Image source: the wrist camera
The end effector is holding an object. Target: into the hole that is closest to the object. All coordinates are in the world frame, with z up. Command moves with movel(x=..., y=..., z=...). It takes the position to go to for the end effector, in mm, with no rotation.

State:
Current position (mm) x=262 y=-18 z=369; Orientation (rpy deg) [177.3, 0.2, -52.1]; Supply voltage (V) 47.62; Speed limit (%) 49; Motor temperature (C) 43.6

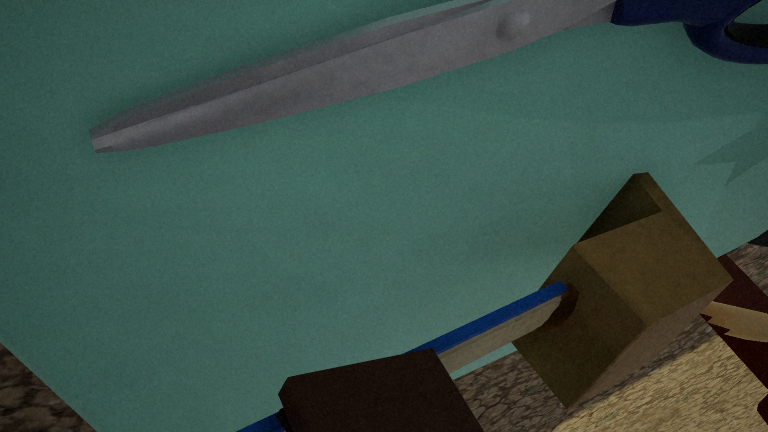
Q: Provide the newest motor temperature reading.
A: 43.6 C

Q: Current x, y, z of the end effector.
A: x=262 y=-18 z=369

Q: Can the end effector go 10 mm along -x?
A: movel(x=252, y=-18, z=369)
